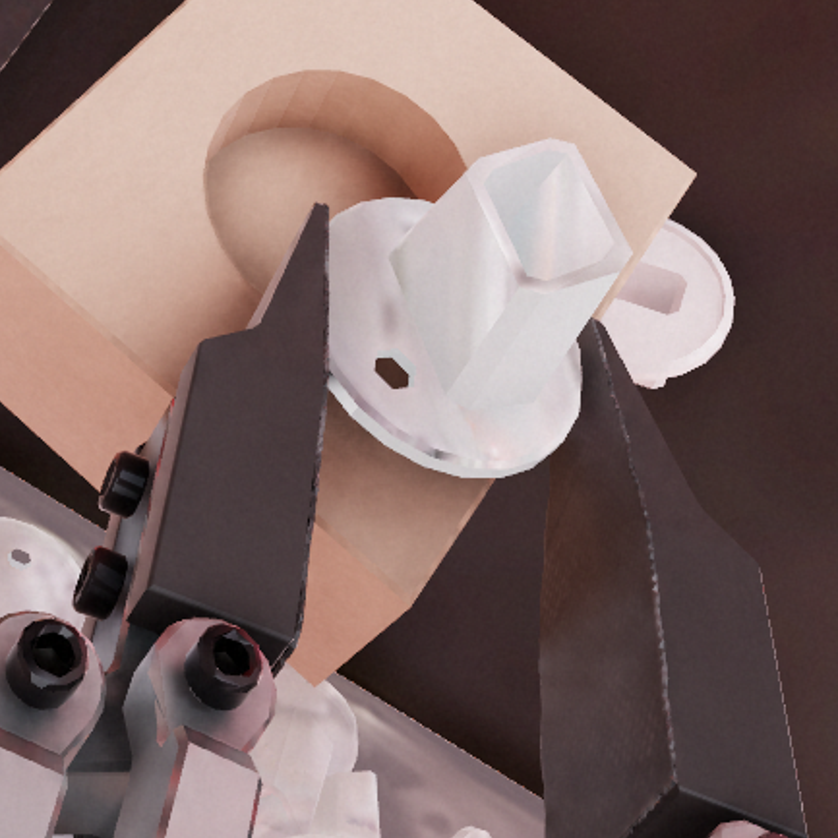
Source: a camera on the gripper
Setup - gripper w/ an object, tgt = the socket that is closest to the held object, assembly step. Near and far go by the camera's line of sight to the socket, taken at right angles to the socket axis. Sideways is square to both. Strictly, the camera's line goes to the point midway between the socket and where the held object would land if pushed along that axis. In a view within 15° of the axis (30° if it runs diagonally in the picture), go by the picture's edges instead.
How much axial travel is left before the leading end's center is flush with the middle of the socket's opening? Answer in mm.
8 mm
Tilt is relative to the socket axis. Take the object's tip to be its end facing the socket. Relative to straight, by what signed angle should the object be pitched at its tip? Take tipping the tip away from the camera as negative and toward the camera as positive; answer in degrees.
-14.5°
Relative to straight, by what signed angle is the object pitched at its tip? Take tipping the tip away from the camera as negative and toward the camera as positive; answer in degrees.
+14.5°
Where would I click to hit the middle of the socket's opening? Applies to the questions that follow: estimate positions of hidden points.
(343, 193)
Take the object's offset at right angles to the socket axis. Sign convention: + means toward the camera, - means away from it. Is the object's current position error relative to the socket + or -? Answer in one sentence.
The error is +.
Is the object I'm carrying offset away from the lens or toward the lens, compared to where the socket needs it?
It's offset toward the lens.
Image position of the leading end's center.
(437, 335)
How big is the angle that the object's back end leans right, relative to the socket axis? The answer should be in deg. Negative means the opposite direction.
+0.5
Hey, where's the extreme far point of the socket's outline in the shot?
(413, 100)
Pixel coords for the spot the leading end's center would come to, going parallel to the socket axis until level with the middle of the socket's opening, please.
(414, 362)
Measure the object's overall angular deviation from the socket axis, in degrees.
14.5°
